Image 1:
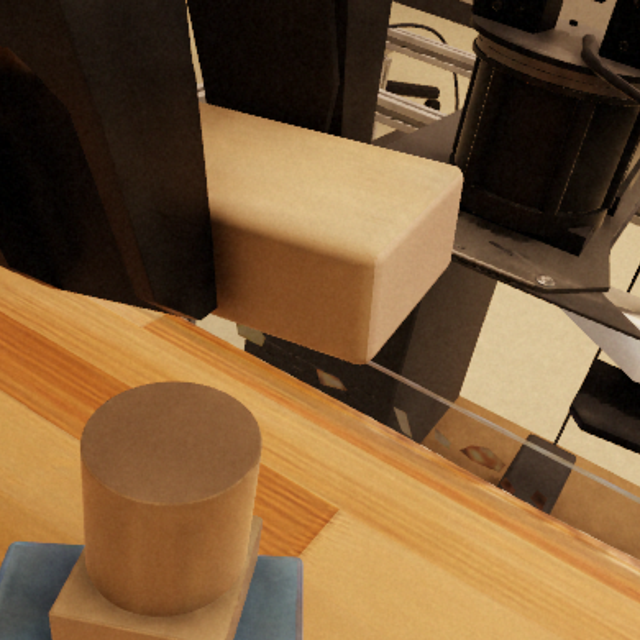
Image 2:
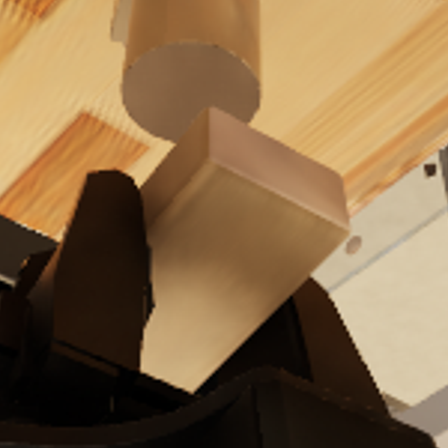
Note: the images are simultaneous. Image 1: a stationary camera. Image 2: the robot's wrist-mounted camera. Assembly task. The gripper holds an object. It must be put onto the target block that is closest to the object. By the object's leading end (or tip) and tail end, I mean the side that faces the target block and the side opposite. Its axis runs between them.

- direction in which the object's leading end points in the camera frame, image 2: [0.00, -0.58, 0.81]
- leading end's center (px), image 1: (213, 251)
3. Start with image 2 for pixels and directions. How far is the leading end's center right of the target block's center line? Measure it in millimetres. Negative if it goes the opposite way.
-0.3
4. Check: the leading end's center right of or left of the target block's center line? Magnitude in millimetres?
0.3 mm left
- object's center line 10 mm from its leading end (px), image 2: (180, 286)
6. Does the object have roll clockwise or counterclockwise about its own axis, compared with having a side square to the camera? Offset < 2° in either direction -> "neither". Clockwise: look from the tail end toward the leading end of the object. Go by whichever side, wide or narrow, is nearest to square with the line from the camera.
clockwise
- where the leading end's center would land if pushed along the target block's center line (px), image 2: (188, 109)
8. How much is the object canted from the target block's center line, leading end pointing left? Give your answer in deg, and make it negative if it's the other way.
1
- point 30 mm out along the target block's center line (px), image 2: (185, 206)
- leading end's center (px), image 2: (181, 246)
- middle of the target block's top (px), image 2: (190, 96)
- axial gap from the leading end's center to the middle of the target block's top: 36.5 mm
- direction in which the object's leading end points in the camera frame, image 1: [-0.09, 0.82, 0.56]
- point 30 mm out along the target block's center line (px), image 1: (183, 285)
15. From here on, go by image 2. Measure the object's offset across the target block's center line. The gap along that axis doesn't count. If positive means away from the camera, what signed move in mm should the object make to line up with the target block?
-3.8 mm
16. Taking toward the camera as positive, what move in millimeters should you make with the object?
3.8 mm
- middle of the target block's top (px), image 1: (174, 436)
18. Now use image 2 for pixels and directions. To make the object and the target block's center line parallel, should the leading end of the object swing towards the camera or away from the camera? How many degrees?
7° towards
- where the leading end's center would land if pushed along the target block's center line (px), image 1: (197, 438)
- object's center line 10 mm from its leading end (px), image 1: (210, 185)
